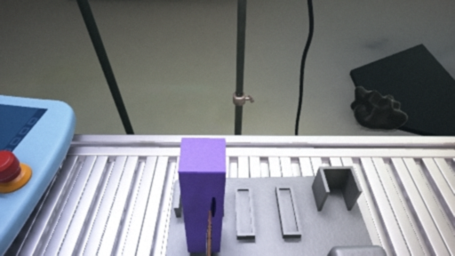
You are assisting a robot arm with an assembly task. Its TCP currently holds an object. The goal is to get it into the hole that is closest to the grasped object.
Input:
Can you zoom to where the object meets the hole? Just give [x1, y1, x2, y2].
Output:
[170, 156, 270, 256]
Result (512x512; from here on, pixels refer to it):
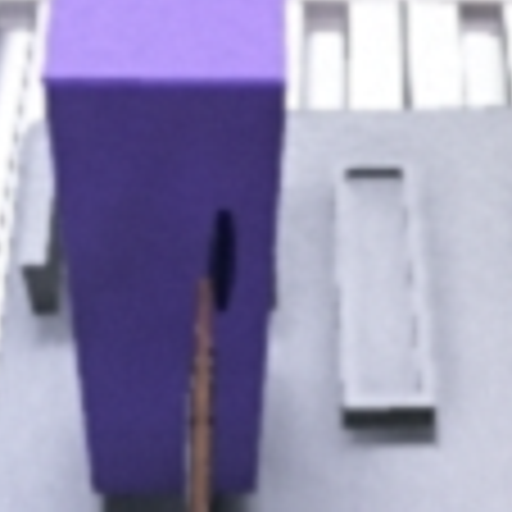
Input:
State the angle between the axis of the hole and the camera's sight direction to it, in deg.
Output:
61
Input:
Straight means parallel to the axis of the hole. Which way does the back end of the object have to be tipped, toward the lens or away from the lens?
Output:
Away from the lens
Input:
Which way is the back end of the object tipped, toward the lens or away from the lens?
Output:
Toward the lens
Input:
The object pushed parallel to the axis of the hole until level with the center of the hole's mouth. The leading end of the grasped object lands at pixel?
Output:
x=205, y=254
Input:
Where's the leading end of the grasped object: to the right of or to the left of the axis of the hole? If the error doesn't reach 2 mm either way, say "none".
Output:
left
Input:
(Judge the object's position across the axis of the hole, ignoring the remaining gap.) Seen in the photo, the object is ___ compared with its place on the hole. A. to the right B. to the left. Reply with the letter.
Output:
B
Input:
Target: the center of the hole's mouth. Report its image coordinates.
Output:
x=222, y=263
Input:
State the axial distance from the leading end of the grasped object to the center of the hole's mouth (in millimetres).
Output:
17
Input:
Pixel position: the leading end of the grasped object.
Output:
x=203, y=362
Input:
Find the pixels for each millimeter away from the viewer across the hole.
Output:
3.3
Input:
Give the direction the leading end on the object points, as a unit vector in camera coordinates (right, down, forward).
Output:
[-0.04, -0.43, 0.90]
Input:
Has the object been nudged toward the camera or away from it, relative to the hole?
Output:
Toward it
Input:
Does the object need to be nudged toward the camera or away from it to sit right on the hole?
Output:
Away from it
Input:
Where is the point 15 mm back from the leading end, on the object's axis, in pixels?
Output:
x=201, y=445
